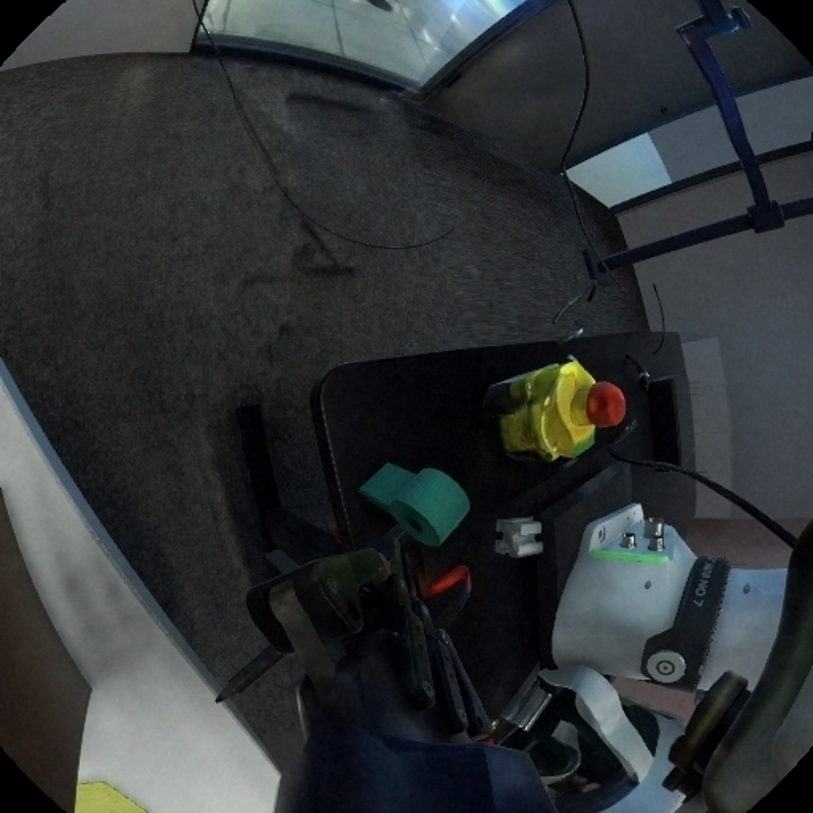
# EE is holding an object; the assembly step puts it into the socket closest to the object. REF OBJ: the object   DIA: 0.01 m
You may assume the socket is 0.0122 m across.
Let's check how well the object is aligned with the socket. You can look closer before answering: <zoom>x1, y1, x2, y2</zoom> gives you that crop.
<zoom>300, 440, 460, 600</zoom>
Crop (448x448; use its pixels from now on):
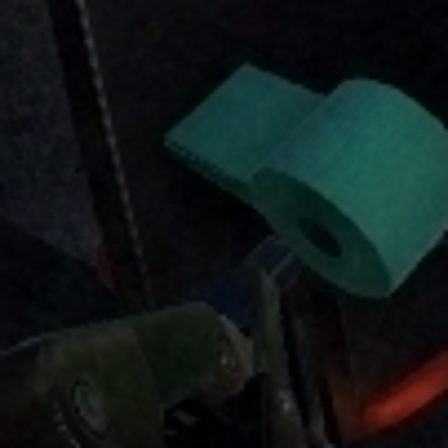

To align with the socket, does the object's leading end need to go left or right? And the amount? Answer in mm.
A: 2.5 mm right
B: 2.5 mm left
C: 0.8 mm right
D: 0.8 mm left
A

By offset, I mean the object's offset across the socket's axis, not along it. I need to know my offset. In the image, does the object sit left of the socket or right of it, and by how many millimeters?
Left of it, 2.5 mm

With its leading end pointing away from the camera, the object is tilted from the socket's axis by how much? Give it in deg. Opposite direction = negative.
-1

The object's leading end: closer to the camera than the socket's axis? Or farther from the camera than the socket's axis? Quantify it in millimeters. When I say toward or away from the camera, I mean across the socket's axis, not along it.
Unclear from this view: somewhere between 3.0 mm closer and 9.0 mm farther. I'd look again from closer, or from another side.

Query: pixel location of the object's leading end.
(285, 253)

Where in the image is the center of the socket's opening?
(318, 236)

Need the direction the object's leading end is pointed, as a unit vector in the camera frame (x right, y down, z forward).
[0.65, -0.55, 0.51]

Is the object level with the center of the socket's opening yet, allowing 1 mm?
No

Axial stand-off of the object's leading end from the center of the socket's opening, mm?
7.7 mm

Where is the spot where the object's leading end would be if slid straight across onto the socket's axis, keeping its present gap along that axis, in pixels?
(294, 262)
